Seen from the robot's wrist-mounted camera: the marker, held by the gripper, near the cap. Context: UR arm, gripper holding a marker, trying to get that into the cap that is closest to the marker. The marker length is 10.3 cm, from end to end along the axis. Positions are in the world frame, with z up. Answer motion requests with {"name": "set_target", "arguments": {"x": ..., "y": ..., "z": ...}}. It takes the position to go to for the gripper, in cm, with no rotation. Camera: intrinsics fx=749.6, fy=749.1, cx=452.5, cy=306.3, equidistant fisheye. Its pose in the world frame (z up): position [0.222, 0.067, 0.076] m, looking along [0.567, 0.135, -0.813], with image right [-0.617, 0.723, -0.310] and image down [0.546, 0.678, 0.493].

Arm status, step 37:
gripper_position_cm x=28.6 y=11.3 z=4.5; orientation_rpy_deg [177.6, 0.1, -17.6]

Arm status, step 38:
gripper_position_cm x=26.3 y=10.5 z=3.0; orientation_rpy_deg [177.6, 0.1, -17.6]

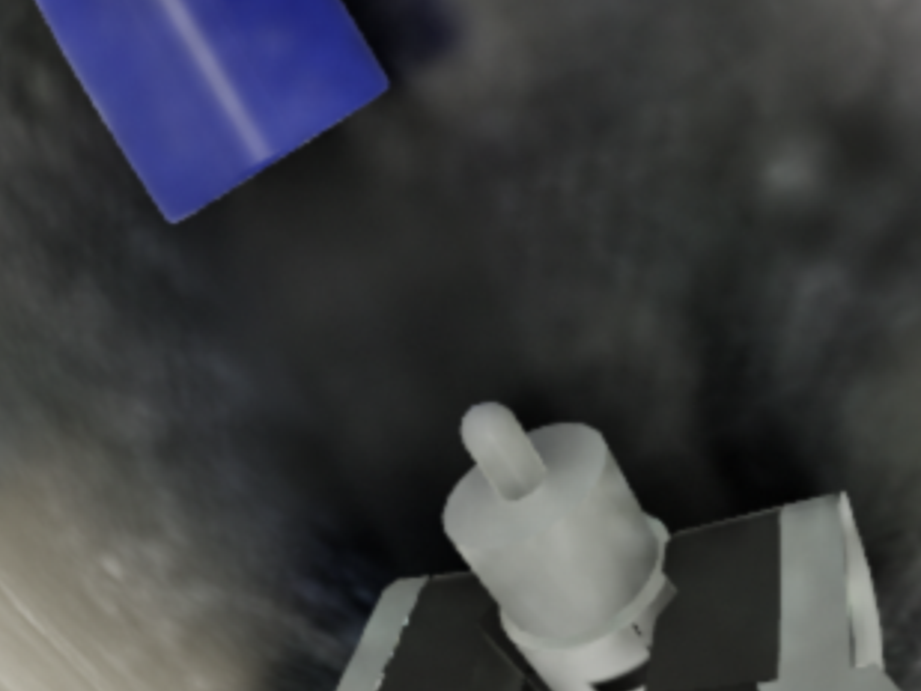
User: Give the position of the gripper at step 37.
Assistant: x=28.6 y=11.3 z=4.5
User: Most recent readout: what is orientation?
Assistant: [177.6, 0.1, -17.6]
